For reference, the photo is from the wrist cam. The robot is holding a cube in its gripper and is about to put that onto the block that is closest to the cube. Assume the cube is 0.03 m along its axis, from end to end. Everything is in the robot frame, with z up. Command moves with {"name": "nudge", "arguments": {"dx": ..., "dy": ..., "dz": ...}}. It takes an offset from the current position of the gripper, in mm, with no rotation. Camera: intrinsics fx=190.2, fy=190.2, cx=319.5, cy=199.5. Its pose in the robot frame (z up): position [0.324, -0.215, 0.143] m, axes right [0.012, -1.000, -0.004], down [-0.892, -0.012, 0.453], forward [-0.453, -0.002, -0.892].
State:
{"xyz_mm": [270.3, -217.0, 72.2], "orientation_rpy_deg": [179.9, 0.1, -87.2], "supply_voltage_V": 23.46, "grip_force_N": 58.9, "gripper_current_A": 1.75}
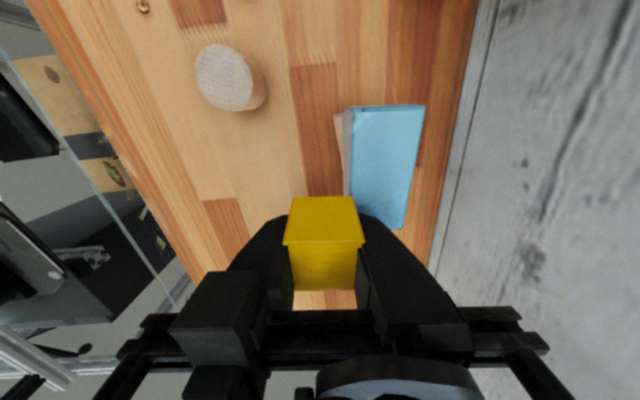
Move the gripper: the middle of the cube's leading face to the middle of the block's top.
{"name": "nudge", "arguments": {"dx": 20.6, "dy": -27.2, "dz": -3.4}}

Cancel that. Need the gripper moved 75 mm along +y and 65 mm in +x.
{"name": "nudge", "arguments": {"dx": 65.0, "dy": 75.0, "dz": 0.0}}
